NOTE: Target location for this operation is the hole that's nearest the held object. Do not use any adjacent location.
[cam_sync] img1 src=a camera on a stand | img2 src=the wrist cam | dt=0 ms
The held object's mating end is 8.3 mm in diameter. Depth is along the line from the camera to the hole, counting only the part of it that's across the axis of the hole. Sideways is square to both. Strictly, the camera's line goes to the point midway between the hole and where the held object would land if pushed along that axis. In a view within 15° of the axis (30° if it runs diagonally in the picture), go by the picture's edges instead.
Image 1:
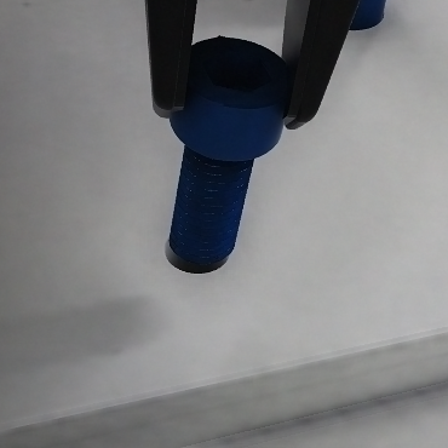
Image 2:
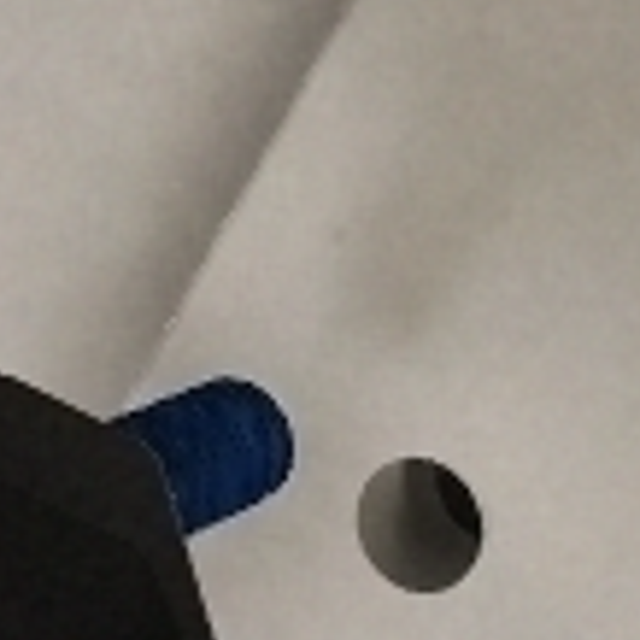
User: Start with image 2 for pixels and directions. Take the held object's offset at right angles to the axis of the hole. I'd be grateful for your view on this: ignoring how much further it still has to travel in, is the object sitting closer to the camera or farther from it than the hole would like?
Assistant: farther
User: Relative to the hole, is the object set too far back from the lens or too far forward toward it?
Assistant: Too far back from the lens, 2.4 mm.
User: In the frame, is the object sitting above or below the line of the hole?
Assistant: Above
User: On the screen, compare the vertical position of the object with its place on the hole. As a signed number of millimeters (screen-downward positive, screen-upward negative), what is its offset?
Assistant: -10.1 mm
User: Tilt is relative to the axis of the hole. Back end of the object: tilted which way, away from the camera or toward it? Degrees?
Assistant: Away from the camera, 4°
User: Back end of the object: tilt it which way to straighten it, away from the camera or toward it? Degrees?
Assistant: Toward the camera, 4°
